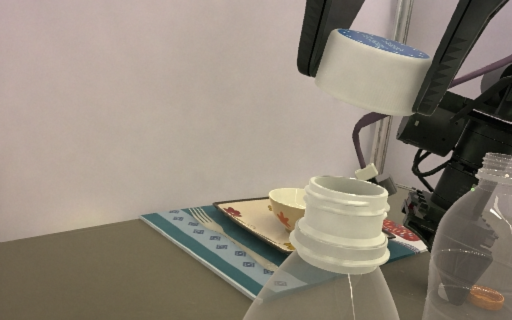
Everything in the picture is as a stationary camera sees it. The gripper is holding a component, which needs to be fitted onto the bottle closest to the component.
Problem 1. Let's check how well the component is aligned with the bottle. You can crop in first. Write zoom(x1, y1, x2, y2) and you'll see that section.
zoom(242, 0, 512, 270)
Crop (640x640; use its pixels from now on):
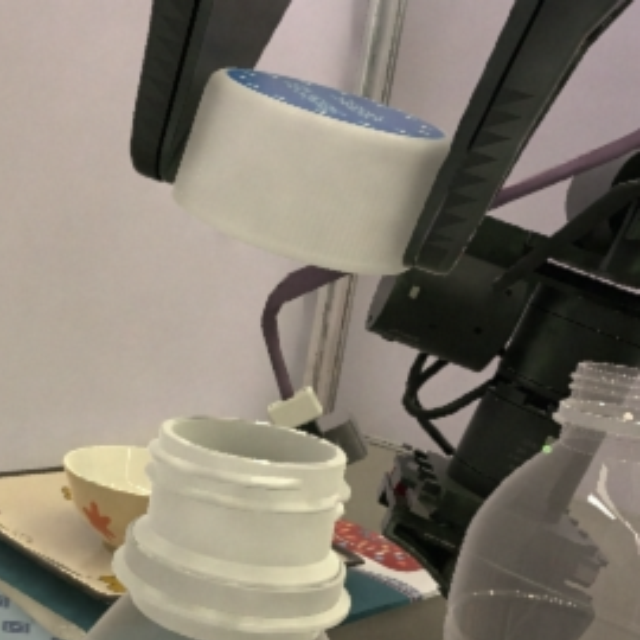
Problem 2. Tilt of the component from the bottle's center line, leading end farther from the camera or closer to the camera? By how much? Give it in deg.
Farther, 12°
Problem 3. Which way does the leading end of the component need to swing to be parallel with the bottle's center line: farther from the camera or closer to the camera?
Closer
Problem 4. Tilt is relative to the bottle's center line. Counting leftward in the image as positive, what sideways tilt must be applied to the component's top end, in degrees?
10°
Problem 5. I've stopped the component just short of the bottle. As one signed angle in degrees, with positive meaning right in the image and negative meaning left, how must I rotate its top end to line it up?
-10°
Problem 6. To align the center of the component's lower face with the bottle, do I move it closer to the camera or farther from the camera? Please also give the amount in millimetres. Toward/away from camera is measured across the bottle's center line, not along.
Farther, 5.5 mm
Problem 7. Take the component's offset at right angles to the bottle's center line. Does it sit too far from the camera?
No.
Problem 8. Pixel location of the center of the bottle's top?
(252, 437)
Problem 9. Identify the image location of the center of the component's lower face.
(289, 225)
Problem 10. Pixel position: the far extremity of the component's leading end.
(297, 200)
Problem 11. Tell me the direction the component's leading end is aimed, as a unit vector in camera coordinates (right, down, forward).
[-0.23, 0.87, 0.43]
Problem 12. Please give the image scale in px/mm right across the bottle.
7.6
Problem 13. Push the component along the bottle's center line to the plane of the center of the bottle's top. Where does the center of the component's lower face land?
(253, 447)
